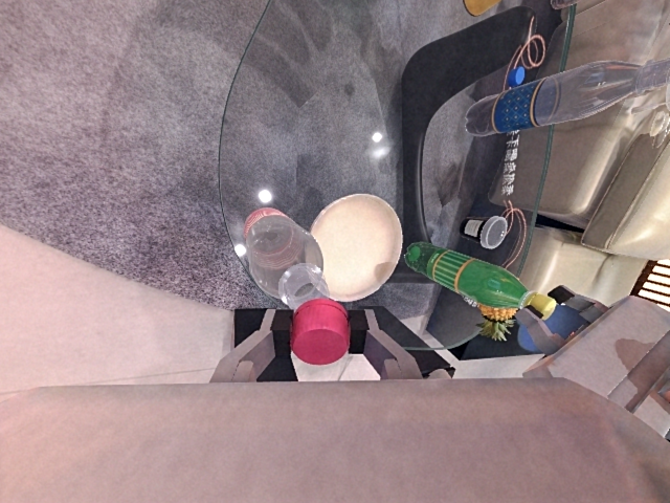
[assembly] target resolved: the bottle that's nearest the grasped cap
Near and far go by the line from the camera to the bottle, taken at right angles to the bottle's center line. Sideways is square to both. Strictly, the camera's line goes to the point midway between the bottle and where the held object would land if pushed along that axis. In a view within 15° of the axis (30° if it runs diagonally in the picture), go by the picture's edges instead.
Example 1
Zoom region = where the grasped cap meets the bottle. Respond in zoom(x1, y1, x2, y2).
zoom(280, 260, 390, 370)
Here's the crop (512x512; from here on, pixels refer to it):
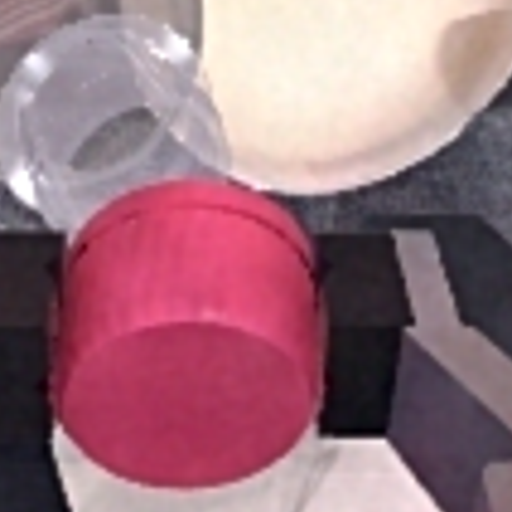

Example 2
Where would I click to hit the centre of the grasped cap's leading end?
[190, 276]

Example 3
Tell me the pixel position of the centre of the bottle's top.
[143, 180]

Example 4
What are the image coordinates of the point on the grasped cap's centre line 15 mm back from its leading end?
[188, 377]

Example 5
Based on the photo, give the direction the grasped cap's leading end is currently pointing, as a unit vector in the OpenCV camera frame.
[-0.05, -0.47, 0.88]

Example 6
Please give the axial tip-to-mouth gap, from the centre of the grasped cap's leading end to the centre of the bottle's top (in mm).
11.3 mm

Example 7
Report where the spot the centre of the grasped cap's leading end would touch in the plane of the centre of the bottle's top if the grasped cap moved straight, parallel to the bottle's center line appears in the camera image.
[161, 228]

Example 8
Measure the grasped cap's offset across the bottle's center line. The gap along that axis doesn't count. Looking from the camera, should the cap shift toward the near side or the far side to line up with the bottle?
Near side

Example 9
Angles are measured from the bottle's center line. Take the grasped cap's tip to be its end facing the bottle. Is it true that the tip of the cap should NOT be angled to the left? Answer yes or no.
no

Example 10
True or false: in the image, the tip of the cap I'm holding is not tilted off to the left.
True
